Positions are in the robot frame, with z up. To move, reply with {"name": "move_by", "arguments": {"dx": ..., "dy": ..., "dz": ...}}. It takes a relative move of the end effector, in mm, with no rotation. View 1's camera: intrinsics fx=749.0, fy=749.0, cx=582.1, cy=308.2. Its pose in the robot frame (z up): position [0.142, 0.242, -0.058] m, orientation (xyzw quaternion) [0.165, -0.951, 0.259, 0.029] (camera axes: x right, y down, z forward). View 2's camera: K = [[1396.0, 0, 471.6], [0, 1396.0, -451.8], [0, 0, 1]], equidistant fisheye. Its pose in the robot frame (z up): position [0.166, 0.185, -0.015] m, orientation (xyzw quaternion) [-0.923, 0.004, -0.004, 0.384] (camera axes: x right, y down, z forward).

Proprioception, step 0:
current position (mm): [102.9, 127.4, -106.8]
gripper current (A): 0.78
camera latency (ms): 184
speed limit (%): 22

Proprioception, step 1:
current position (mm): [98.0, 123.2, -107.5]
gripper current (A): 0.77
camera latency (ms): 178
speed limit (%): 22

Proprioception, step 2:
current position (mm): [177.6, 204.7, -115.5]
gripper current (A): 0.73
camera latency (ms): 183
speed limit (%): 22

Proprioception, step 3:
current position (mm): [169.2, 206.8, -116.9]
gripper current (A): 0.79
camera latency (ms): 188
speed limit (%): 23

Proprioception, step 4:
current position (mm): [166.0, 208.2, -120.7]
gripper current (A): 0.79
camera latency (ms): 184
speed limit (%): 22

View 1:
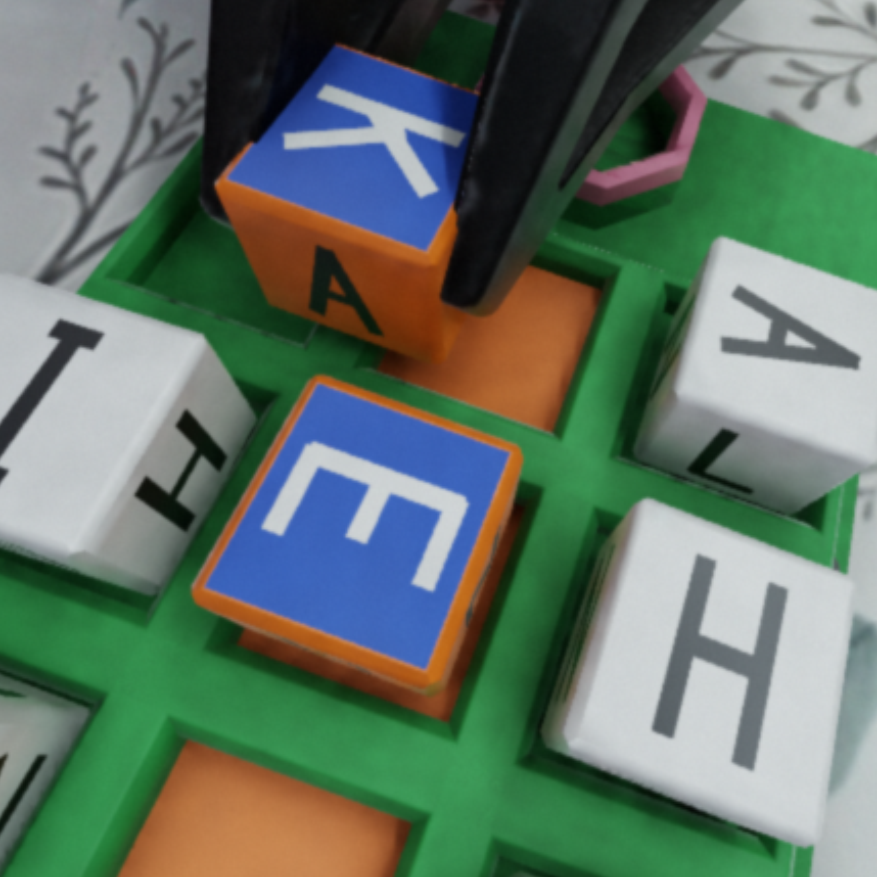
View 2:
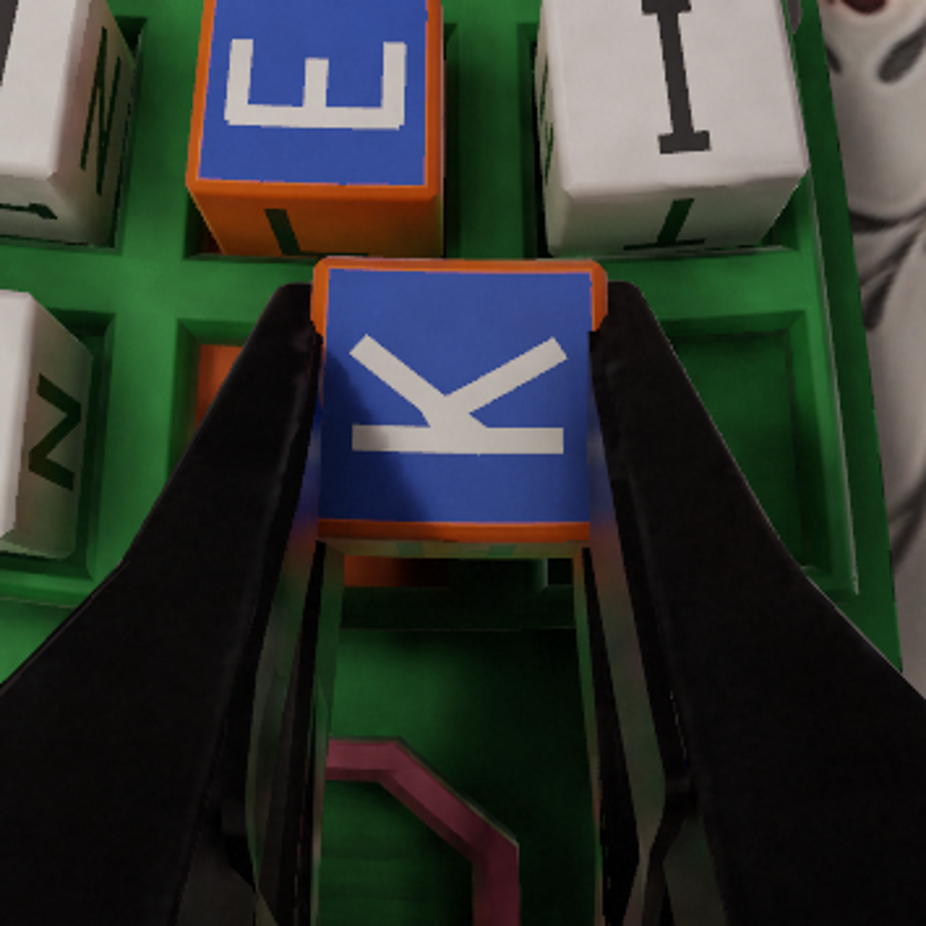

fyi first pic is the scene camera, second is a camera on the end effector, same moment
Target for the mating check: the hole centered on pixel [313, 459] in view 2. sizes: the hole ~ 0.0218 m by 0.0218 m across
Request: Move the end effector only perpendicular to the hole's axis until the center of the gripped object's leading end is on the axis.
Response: {"name": "move_by", "arguments": {"dx": -11.6, "dy": -1.2, "dz": 0.0}}
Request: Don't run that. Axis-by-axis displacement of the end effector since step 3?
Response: [-3.2, 1.4, -3.8]
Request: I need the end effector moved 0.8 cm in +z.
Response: {"name": "move_by", "arguments": {"dx": 0.0, "dy": 0.0, "dz": 8.0}}
